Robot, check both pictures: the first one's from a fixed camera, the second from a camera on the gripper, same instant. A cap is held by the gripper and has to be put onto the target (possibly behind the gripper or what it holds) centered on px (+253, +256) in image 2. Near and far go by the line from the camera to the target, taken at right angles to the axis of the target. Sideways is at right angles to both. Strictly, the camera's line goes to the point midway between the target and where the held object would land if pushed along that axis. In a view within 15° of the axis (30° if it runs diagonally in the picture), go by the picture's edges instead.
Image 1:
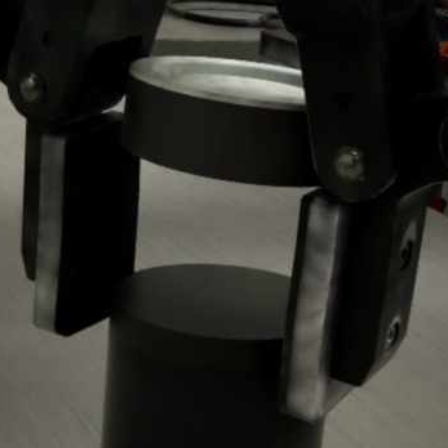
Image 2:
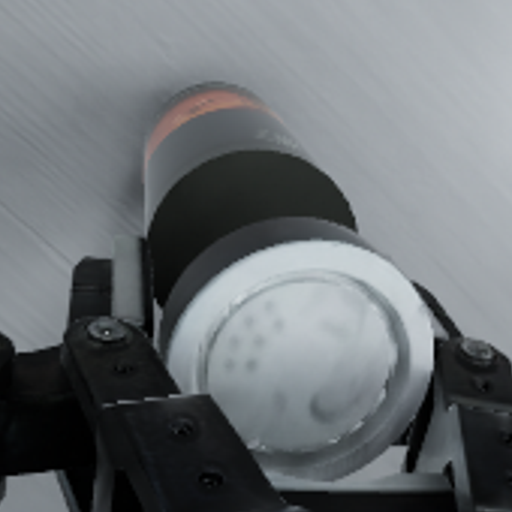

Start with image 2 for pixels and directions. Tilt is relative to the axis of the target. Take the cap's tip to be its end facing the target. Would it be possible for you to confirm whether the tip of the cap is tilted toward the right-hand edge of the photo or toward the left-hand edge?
It is tilted toward the left-hand edge.
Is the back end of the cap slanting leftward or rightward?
It slants rightward.
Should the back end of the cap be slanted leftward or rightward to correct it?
It should be slanted leftward.
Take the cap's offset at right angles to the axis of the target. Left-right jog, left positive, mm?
0.7 mm
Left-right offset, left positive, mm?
-0.7 mm
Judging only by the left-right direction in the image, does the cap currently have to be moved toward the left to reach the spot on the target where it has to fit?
Yes
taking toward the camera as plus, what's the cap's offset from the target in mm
-4.5 mm
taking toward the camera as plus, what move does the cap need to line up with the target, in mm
+4.5 mm
